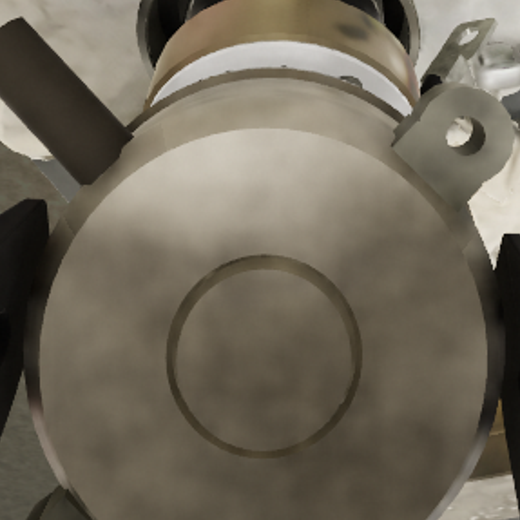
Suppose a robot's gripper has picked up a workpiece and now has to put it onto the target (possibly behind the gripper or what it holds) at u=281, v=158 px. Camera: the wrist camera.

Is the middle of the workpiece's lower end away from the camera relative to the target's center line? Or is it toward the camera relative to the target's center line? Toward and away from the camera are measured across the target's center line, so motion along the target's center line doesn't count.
Away

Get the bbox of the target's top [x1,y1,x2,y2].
[140, 48, 423, 247]

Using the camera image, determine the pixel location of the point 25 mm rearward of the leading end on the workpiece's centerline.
(264, 348)

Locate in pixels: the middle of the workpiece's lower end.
(271, 277)

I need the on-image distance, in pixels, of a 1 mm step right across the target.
5.4

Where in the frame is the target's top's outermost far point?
(274, 247)

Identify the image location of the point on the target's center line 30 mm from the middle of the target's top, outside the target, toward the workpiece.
(269, 311)

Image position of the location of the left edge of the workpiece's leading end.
(61, 261)

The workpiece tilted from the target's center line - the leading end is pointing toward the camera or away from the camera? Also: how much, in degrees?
Away, 36°

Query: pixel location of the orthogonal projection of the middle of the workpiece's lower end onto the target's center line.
(273, 256)

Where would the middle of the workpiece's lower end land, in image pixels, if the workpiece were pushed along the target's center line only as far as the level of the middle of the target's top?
(279, 178)
